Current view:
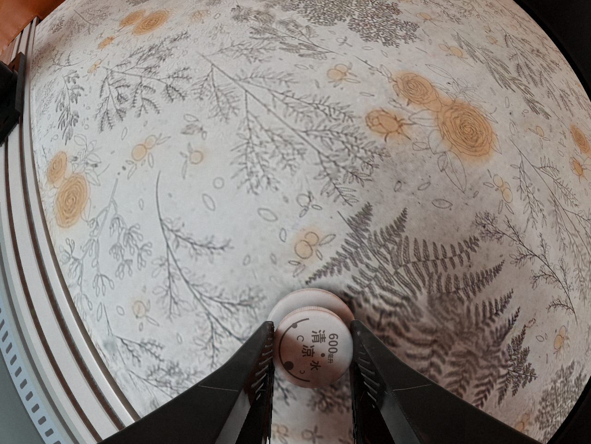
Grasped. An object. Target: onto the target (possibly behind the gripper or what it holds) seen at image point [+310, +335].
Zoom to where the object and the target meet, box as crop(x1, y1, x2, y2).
crop(210, 210, 400, 400)
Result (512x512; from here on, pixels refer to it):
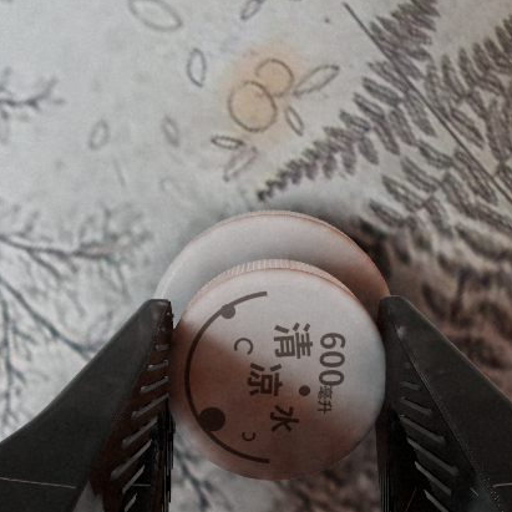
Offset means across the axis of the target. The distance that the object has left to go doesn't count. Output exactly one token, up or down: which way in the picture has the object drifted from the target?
down
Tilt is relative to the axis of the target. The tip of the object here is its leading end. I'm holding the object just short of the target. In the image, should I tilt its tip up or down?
Up
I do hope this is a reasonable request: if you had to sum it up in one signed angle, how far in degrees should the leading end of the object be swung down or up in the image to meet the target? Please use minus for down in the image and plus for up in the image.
+1.7°
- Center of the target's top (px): (272, 338)
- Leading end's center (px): (274, 357)
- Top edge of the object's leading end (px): (274, 258)
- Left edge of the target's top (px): (145, 336)
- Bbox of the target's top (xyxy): [146, 214, 397, 455]
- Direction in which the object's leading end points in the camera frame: [0.04, 0.26, 0.96]
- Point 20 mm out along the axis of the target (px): (272, 366)
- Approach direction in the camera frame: [0.05, 0.23, 0.97]
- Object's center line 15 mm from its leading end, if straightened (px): (275, 382)
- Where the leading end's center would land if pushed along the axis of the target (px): (273, 350)
